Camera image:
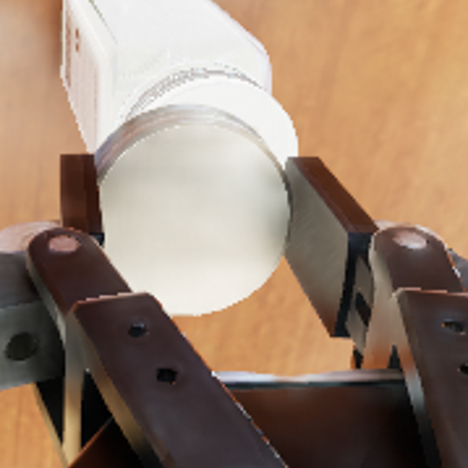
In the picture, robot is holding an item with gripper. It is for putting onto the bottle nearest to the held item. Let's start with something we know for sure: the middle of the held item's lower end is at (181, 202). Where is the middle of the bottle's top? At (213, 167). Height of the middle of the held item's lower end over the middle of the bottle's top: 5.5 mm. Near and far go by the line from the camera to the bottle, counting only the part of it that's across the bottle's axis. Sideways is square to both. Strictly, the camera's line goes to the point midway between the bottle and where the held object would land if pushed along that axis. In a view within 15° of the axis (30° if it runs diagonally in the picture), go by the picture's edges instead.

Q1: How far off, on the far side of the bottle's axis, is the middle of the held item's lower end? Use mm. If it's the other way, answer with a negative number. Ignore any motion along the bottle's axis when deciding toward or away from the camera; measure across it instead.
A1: 0.3

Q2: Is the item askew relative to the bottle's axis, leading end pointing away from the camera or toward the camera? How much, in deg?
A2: Away, 12 degrees

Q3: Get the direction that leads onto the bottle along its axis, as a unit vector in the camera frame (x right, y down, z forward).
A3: [-0.13, -0.42, 0.90]

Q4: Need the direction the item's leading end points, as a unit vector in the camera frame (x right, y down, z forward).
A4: [-0.04, -0.25, 0.97]

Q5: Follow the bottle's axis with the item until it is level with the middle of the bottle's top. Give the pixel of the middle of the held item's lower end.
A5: (174, 190)
